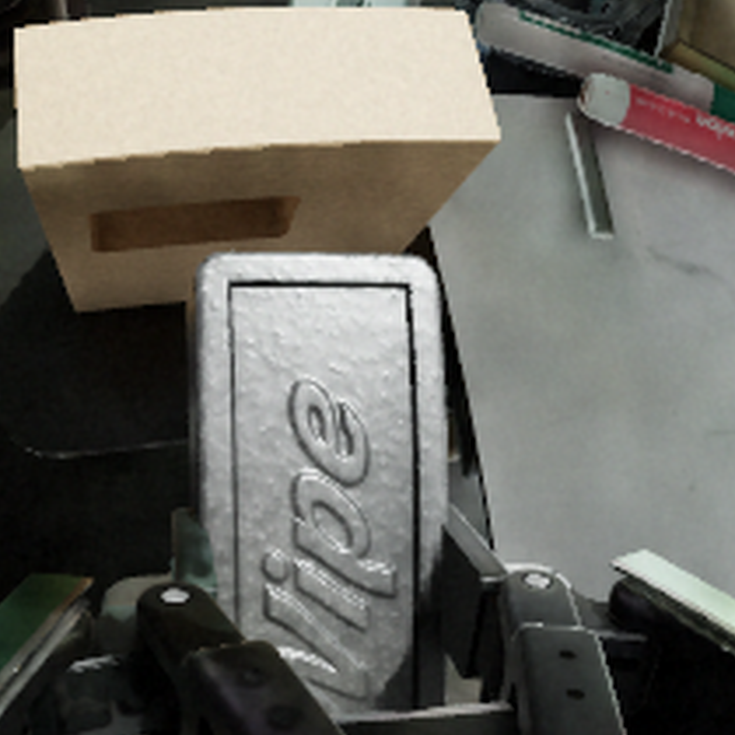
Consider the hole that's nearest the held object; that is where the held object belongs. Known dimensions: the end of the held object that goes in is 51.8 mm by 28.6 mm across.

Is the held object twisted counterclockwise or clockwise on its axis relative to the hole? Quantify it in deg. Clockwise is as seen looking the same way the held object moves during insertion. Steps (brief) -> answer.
Across its leading end, its midline runs from [200, 264] to [406, 266]
Matched to the hole, that would run from [200, 264] to [406, 267]
So it's rolled about 1° counterclockwise
Answer: 1° counterclockwise
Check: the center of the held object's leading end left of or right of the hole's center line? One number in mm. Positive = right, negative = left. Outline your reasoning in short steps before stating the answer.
Leading end at [305, 264], hole at [192, 225]
Gap along the axis ≈ 21.3 mm
Pushed straight in, it lands at [291, 175]
Its miss has a component of 105.2 px right
Scale that way ≈ 4.21 px/mm
Offset = 105.2 / 4.21 = 25.0 mm
Answer: 25.0
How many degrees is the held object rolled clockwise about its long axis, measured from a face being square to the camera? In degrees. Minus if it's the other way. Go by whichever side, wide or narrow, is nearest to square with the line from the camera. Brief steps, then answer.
Across its leading end, its midline runs from [200, 264] to [406, 266]
Square to the camera, that would run from [201, 269] to [410, 261]
So it's rolled about 10° clockwise
Answer: 10
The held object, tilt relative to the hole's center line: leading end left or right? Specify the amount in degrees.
5° right
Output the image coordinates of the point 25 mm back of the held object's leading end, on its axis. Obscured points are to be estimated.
[310, 378]
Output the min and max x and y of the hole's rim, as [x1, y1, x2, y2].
[83, 195, 304, 254]
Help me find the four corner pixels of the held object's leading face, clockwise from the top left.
[203, 245], [425, 248], [390, 282], [198, 281]
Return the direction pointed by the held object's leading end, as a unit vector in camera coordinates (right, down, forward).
[-0.02, -1.00, 0.04]
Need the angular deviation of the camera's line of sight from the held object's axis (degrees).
74
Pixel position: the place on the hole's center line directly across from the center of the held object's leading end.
[201, 305]
